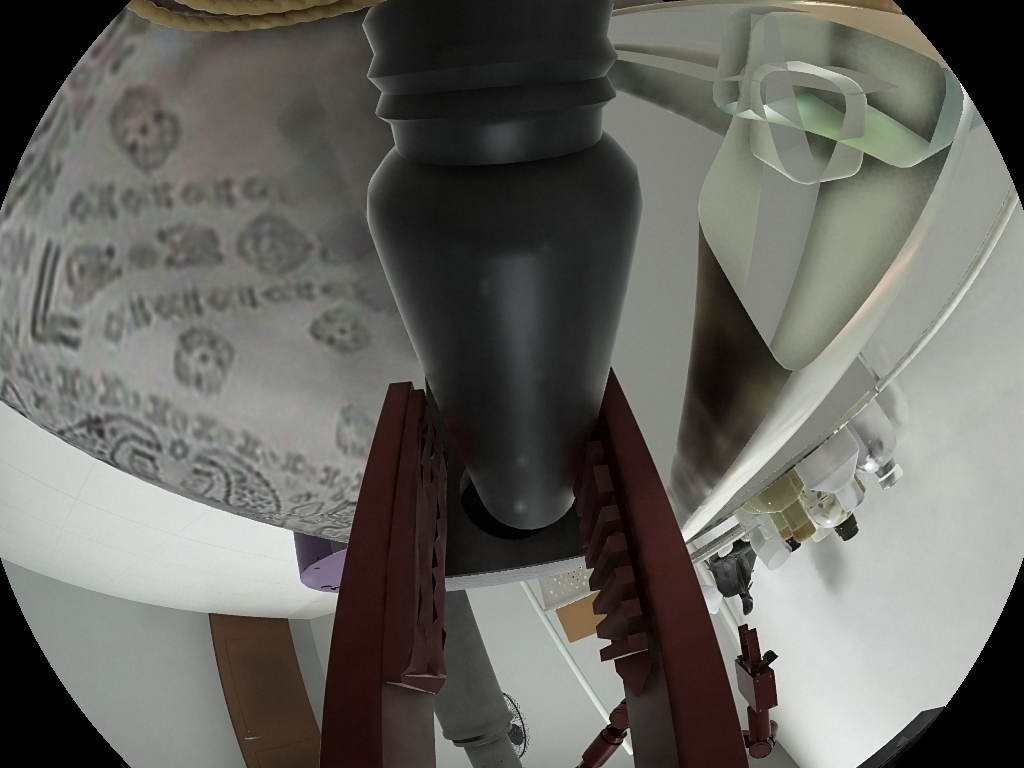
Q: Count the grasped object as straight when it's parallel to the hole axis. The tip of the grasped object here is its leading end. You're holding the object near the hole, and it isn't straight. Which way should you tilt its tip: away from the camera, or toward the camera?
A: toward
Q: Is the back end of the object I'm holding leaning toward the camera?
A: Yes.
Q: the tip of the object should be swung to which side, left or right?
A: left
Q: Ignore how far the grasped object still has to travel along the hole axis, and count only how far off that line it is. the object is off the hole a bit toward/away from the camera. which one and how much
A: away, 1 mm
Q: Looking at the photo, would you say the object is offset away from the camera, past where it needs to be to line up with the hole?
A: Yes
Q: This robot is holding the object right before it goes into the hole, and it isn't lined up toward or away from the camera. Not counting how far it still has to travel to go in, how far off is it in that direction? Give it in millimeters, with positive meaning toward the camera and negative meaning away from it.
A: -1 mm
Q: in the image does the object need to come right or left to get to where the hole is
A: left
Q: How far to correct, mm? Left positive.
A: 3 mm
